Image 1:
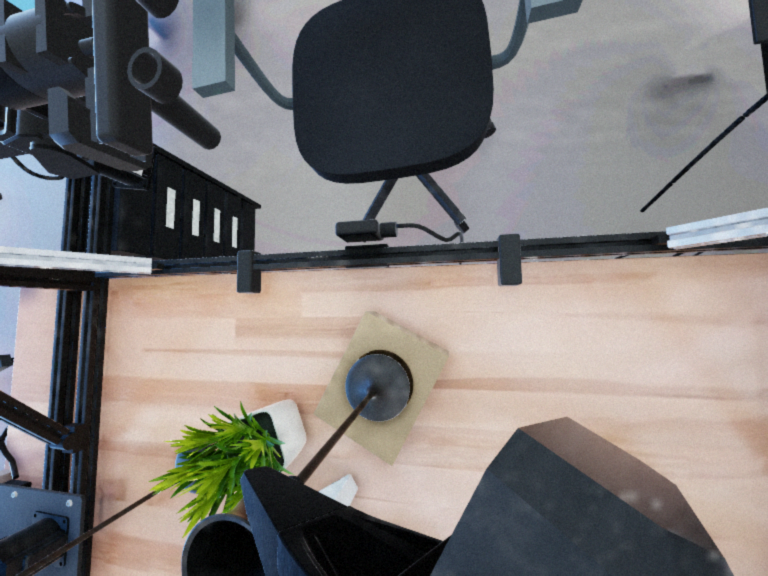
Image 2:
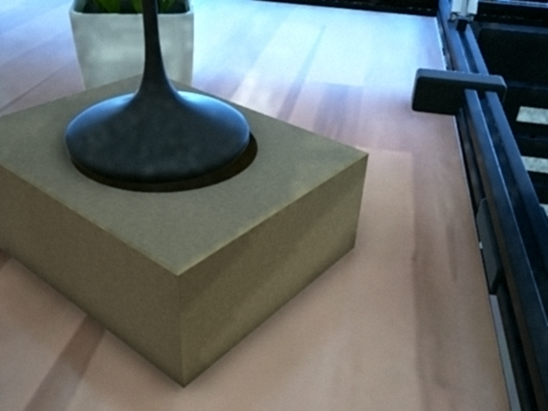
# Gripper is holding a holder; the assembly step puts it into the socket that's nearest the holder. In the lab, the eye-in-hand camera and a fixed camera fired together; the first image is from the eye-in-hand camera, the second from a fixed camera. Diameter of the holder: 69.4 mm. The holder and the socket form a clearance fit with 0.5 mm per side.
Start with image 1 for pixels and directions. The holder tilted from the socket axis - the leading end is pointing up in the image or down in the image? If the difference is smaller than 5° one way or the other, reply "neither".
neither
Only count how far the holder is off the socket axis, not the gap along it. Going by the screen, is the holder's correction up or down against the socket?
The correction is up on the screen.
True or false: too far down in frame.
True
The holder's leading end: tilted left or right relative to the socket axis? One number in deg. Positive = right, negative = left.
-1
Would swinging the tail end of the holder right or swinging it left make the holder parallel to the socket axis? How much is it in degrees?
Left, 1°
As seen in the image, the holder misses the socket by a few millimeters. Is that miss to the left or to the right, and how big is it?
To the left, 3 mm
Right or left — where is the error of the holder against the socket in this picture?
Left
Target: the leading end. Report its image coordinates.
[377, 386]
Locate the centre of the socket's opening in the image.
[380, 383]
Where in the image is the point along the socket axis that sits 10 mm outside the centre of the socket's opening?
[378, 385]
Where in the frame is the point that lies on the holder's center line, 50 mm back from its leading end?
[366, 400]
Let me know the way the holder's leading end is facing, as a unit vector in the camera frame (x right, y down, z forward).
[0.18, 0.07, 0.98]
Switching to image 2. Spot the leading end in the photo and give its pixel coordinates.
[159, 138]
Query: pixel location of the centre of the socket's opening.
[166, 145]
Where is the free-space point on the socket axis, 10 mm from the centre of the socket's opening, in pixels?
[164, 121]
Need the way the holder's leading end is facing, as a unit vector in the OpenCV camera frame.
[-0.04, 0.83, 0.55]
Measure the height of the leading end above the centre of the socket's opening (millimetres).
1 mm
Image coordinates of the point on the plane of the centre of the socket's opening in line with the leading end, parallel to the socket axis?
[160, 140]
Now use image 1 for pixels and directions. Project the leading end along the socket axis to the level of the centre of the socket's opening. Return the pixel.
[377, 386]
